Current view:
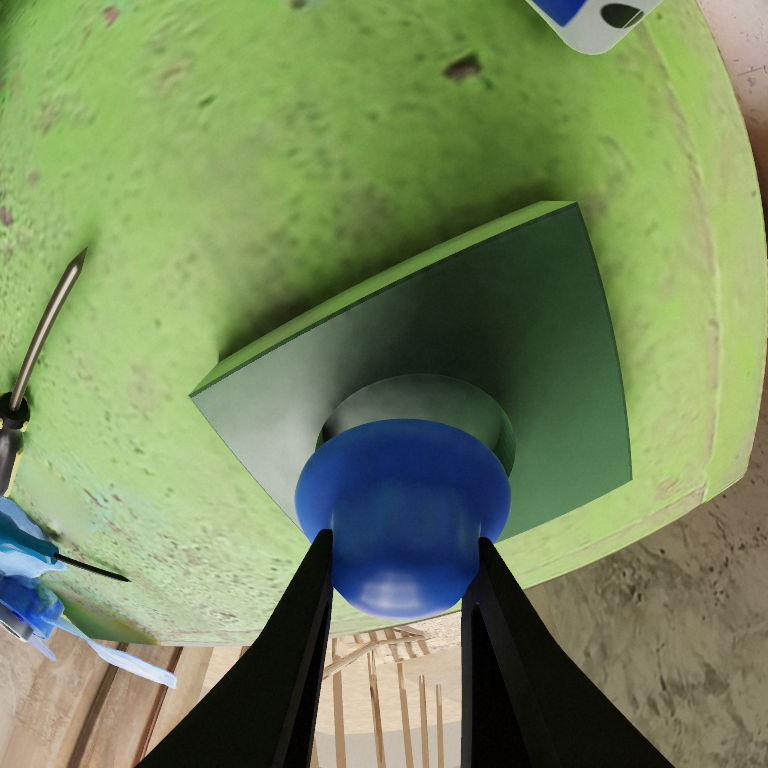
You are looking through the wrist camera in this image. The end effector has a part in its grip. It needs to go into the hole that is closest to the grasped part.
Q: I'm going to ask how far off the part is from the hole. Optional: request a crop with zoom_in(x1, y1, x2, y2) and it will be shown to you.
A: zoom_in(270, 260, 710, 700)
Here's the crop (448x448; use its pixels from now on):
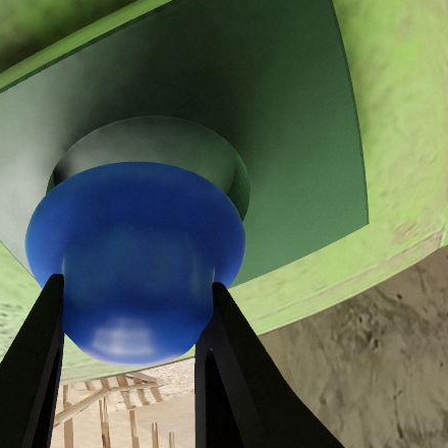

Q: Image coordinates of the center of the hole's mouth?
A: (149, 210)

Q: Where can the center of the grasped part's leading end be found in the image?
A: (135, 253)

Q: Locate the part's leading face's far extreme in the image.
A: (142, 315)

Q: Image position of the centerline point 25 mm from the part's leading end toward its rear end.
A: (135, 335)

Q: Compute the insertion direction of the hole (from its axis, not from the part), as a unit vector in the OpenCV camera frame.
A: [-0.01, -0.44, 0.90]

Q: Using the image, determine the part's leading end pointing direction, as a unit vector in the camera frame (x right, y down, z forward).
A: [0.04, -0.45, 0.89]

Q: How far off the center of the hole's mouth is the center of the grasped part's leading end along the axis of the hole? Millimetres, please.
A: 16.3 mm

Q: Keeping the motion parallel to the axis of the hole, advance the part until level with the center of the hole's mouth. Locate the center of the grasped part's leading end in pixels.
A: (132, 213)
